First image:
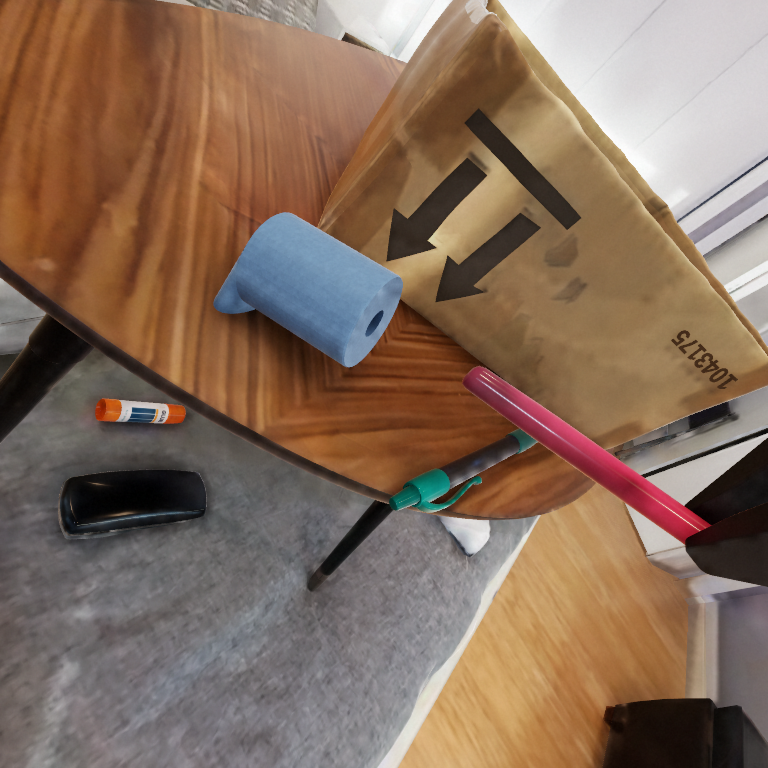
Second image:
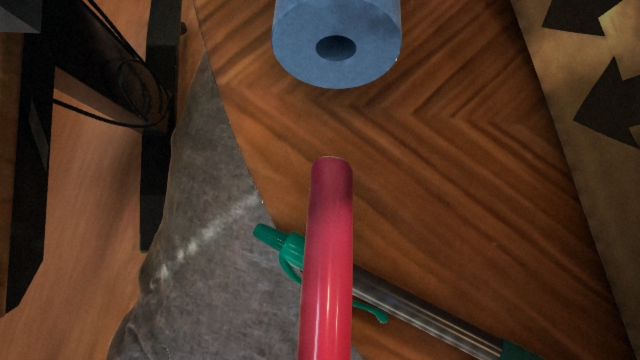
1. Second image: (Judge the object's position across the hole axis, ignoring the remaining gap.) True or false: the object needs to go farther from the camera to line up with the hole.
True
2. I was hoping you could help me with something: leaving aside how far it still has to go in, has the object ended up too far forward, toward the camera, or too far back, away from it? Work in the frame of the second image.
forward
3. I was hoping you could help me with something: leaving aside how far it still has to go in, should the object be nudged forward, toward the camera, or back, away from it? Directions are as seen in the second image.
back
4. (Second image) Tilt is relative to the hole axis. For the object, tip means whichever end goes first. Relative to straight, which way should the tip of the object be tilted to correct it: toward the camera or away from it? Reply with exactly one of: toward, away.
away
